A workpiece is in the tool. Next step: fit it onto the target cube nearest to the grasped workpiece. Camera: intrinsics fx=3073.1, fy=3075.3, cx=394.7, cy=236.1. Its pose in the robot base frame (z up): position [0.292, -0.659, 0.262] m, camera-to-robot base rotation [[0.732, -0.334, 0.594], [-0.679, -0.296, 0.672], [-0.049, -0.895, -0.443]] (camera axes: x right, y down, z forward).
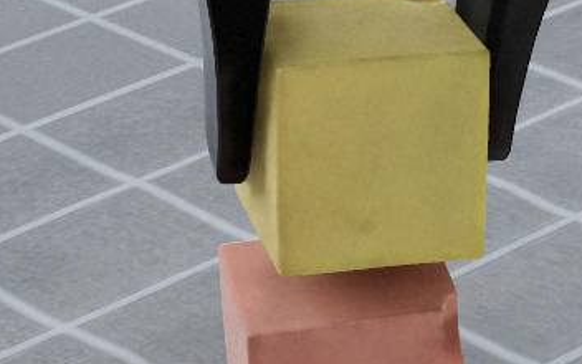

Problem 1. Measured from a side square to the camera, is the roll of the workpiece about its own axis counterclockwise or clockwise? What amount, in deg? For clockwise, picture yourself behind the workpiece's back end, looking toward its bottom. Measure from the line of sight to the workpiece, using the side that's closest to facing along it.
counterclockwise, 14°

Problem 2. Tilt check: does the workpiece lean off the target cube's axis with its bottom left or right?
left

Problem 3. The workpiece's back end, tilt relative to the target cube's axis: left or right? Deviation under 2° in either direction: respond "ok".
right

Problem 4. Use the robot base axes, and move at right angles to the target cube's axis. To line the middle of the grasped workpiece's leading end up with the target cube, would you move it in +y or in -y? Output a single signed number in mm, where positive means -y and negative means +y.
-2.0

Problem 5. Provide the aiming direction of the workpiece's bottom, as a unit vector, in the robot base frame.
[-0.09, 0.02, -1.00]

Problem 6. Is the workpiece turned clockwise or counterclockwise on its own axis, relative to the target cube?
counterclockwise

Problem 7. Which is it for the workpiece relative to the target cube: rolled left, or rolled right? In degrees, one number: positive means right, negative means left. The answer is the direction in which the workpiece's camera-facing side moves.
4

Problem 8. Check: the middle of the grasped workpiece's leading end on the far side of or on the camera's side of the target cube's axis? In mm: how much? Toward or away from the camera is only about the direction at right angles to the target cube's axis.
far side, 0.5 mm

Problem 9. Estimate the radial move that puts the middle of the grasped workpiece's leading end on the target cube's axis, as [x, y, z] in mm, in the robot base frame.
[-3.1, 2.0, 0.0]

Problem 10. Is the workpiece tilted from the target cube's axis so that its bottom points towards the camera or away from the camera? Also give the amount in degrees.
towards, 2°

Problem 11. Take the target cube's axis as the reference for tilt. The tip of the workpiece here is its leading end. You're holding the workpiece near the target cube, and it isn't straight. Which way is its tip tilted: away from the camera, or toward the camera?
toward

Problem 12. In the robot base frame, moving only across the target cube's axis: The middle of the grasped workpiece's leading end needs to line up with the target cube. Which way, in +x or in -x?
-x

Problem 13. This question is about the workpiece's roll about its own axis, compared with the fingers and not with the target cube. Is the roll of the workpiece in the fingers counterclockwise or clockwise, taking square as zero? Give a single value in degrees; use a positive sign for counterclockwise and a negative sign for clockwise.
6
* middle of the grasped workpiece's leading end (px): (358, 226)
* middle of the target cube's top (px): (338, 272)
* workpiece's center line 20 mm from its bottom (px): (361, 111)
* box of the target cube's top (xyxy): [215, 213, 467, 335]
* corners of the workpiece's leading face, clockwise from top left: (233, 191), (430, 177), (488, 262), (278, 278)
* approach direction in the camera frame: [0.05, 0.90, 0.44]
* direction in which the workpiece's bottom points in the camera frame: [-0.03, 0.91, 0.40]
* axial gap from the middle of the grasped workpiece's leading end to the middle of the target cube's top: 8.0 mm
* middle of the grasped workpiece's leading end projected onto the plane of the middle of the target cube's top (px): (360, 269)
